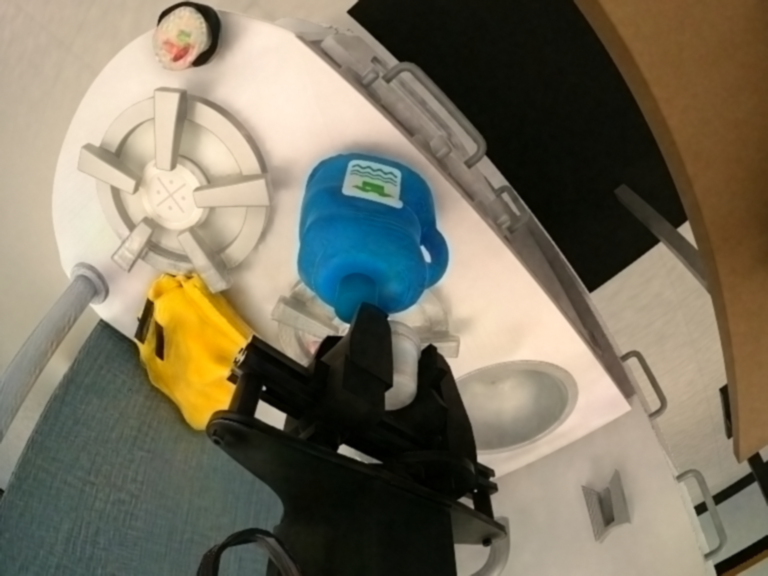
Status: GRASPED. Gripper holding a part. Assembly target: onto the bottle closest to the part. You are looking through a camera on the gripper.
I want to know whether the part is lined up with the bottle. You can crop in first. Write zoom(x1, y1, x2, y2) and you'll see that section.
zoom(280, 240, 480, 440)
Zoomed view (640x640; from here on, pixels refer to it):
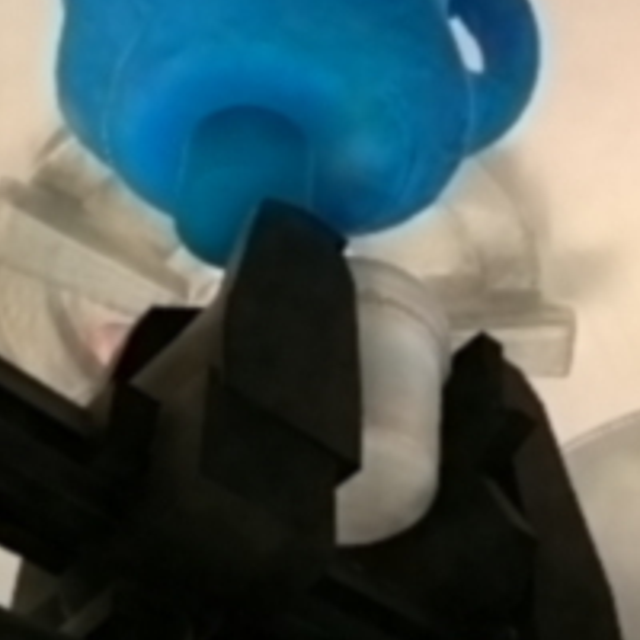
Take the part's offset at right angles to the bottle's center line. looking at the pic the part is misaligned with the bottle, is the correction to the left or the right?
to the left
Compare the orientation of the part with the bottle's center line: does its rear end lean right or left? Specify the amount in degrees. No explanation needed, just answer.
right, 1 deg
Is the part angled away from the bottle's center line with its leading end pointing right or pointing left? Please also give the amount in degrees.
left, 1 deg
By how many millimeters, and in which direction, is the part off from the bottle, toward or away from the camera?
14 mm away from the camera
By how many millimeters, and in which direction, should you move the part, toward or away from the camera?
14 mm toward the camera
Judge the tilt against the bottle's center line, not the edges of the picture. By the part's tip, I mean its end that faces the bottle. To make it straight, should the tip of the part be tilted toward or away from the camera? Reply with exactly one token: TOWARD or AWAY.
TOWARD
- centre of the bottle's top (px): (241, 224)
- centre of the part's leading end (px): (341, 336)
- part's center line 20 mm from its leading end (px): (345, 462)
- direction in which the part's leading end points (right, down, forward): [-0.02, -0.55, 0.83]
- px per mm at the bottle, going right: 9.0
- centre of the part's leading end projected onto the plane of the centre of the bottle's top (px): (341, 319)
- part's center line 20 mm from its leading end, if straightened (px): (341, 469)
